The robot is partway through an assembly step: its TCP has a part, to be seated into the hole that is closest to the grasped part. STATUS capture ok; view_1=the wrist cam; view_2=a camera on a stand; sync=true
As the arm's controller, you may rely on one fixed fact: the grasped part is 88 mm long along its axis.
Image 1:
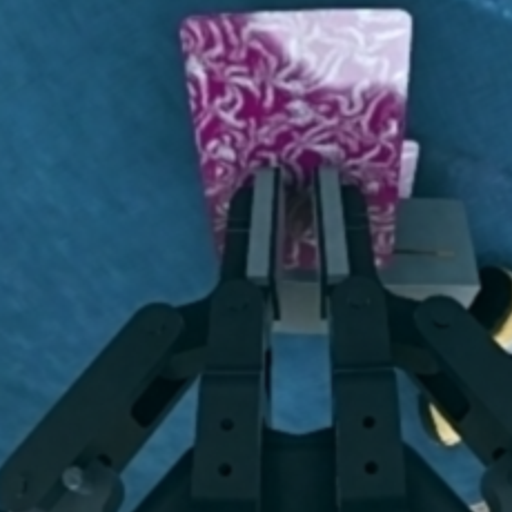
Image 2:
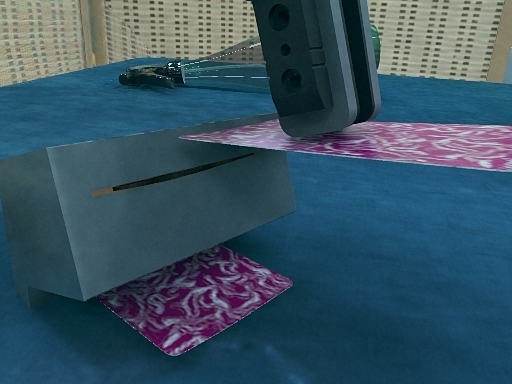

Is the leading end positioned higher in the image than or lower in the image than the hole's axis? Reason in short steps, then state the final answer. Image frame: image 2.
Leading end at [235, 127], hole at [193, 170]
Gap along the axis ≈ 3.5 mm
Pushed straight in, it lands at [228, 128]
Its miss has a component of 35.9 px toward the top of the picture
Scale that way ≈ 3.04 px/mm
Offset = 35.9 / 3.04 = 11.8 mm
Answer: higher
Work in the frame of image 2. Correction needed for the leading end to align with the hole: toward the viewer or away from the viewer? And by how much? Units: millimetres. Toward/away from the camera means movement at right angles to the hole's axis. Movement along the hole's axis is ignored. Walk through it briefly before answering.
Image 2: leading end at [235, 127], hole at [193, 170]
Image 1: leading end at [304, 269], hole at [357, 250]
Let g be the gap along the axis, d the offset away from image 2's camera, and s the offset downward in image 2
s ≈ -11.8 mm
In image 2 it looks 15.8 mm out along the axis: 0.63 g + 0.77 d + 0.05 s = 15.8
In image 1 it looks -15.6 mm across the axis (right is positive): -0.98 d - 0.2 s = -15.6
Solving: g = 3.6 mm, d = 18.3 mm
Answer: 18.3 mm toward
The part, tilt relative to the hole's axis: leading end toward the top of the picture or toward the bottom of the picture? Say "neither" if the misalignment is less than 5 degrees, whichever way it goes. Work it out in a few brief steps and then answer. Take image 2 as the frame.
Leading end at [235, 127]
50 mm back along its center line: [377, 136]
If it were straight, that would be at [368, 101]
The difference has a component of 35.8 px toward the bottom of the picture
At about 3.75 px/mm, that's 35.8 / 3.75 = 9.5 mm
Its rear end leans asin(9.5 / 50) = 11° that way, so its leading end points toward the top of the picture
Answer: up
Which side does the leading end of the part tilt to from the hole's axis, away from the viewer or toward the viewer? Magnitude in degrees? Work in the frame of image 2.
5 degrees toward
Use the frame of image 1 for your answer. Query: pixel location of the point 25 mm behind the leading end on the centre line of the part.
[302, 211]
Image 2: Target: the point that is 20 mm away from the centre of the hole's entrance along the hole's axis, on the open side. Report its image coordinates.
[238, 165]
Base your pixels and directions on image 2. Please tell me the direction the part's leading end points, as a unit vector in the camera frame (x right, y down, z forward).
[-0.80, -0.13, 0.58]
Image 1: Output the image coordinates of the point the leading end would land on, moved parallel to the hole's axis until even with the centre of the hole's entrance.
[303, 274]
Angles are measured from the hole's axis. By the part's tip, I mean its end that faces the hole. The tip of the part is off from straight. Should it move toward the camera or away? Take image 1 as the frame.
away
